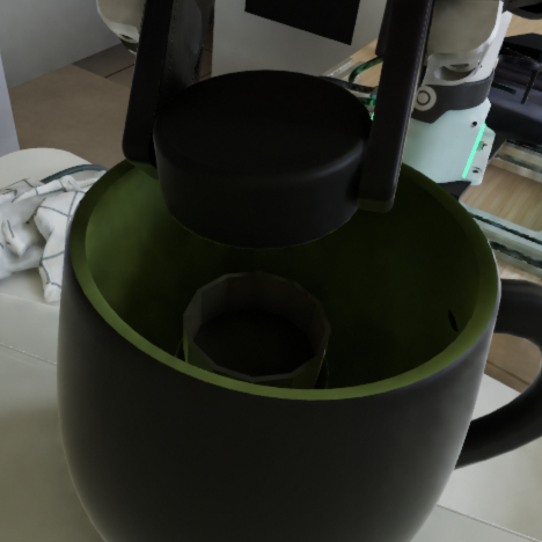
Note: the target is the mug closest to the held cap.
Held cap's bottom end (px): [261, 188]
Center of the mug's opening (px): [281, 231]
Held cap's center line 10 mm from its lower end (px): [261, 147]
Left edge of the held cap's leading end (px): [164, 183]
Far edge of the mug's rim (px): [292, 135]
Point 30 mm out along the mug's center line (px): [302, 97]
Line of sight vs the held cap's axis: 55°
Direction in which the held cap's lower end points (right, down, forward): [0.05, 0.70, 0.71]
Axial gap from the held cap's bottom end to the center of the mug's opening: 4.9 mm
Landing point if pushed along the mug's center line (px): [259, 207]
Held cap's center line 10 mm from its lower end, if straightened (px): [266, 146]

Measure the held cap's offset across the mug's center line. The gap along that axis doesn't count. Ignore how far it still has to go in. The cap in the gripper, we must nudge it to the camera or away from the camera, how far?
To the camera, 7.8 mm.

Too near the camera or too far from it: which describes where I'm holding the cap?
Too far from it.

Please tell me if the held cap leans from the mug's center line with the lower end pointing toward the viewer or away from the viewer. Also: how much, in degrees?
2° away

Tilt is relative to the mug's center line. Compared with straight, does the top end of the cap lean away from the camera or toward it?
toward

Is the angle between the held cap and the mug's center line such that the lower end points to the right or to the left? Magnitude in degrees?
6° right
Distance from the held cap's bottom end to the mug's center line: 9.5 mm
